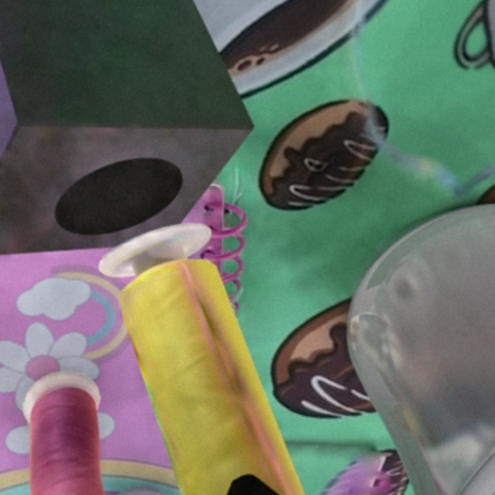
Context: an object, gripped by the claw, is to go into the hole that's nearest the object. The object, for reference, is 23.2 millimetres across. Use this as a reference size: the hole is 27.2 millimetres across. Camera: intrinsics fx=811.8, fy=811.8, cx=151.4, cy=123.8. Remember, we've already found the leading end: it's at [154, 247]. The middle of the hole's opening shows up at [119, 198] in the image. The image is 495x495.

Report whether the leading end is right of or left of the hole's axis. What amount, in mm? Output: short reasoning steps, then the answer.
Leading end at [154, 247], hole at [119, 198]
Gap along the axis ≈ 12.7 mm
Pushed straight in, it lands at [134, 193]
Its miss has a component of 15.9 px right
Scale that way ≈ 4.96 px/mm
Offset = 15.9 / 4.96 = 3.2 mm
So: 3.2 mm right
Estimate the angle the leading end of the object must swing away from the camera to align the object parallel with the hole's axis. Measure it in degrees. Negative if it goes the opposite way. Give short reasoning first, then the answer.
If it were straight, the object would be seen about 65° from end-on
It's seen about 73° from end-on
Its back end leans 73 - 65 = 8° away from the camera, so its leading end points toward the camera
So: +8
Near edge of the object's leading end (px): [148, 229]
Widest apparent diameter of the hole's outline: 134 px
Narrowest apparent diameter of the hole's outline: 66 px
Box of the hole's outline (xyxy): [54, 157, 182, 234]
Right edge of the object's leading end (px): [210, 227]
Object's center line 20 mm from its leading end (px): [189, 346]
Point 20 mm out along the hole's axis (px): [150, 286]
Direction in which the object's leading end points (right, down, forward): [-0.32, -0.84, 0.43]
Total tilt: 8 degrees
